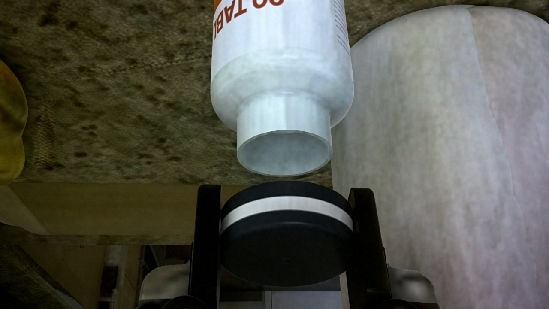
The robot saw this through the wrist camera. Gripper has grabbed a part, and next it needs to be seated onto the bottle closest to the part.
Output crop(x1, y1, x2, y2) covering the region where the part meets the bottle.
crop(150, 79, 380, 309)
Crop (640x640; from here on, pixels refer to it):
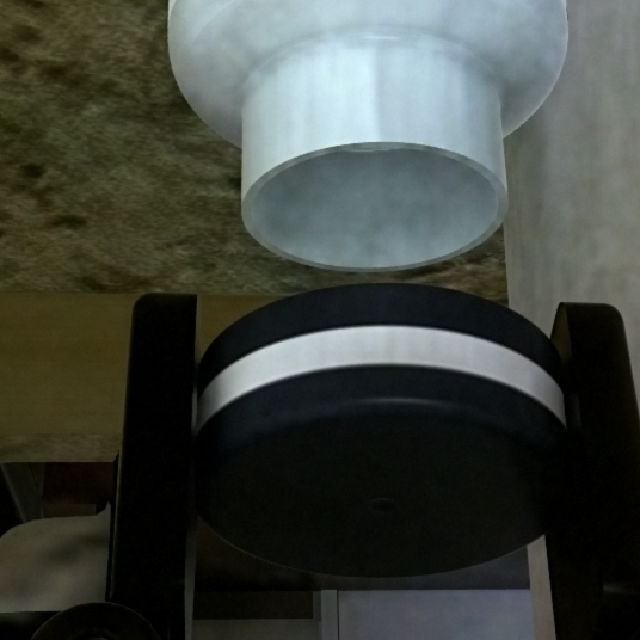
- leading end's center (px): (380, 383)
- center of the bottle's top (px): (375, 212)
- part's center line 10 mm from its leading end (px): (381, 466)
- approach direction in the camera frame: [-0.03, -0.87, 0.49]
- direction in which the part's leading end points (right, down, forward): [0.00, -0.79, 0.61]
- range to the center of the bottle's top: 17.2 cm
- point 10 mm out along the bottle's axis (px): (378, 287)
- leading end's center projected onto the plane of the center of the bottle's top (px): (372, 198)

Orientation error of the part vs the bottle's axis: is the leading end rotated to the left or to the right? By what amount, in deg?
1° right

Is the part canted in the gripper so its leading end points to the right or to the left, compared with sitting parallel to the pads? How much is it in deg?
0°

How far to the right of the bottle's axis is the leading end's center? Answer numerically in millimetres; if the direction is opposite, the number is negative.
-0.2

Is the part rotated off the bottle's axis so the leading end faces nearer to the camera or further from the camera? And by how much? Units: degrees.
8° further

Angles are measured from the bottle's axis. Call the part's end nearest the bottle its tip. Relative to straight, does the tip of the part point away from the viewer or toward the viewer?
away

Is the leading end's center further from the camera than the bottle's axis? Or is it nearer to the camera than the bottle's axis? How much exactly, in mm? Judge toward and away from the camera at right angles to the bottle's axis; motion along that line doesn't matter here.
3.3 mm nearer
